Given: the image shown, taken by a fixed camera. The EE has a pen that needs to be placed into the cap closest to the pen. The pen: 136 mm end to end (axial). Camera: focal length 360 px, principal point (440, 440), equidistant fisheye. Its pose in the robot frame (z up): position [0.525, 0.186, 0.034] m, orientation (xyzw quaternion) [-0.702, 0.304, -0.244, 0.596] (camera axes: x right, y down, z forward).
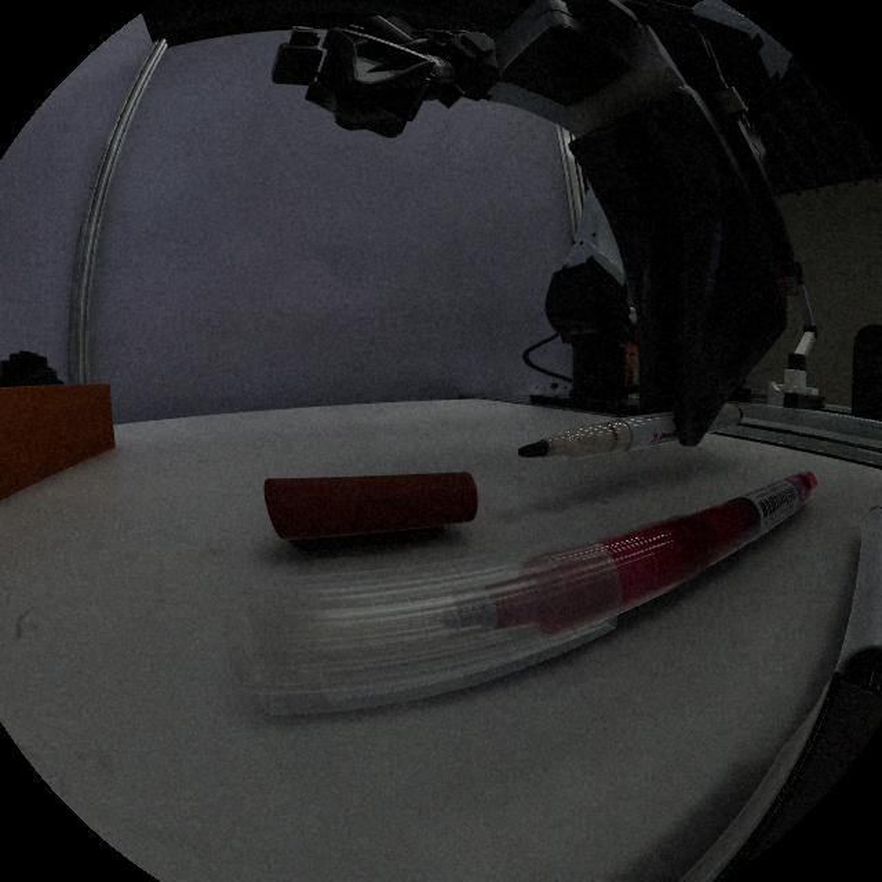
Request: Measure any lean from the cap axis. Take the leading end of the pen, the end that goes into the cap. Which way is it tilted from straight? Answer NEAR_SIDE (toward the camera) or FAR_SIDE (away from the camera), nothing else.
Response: NEAR_SIDE
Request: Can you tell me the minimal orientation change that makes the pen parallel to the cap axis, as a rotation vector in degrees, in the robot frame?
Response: [1, 3, -7]
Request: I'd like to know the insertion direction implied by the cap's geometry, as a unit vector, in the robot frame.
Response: [-0.87, 0.49, 0.03]
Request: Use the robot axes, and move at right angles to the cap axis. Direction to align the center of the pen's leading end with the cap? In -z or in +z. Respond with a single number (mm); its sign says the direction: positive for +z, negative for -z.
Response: -8.8
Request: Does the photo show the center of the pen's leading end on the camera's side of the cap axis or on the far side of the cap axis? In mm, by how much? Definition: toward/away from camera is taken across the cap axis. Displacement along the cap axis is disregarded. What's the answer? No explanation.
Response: 1.2 mm to the camera's side
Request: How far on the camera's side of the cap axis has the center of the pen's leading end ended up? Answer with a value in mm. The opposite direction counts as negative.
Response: 1.2
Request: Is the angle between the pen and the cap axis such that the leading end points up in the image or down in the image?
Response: Down
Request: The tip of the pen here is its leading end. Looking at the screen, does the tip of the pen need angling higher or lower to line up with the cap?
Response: Higher
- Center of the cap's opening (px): (468, 496)
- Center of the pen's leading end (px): (518, 452)
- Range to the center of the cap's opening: 7.8 cm
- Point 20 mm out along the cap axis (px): (546, 488)
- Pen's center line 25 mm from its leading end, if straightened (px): (600, 447)
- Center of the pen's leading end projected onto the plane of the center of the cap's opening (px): (467, 455)
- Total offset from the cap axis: 8.9 mm
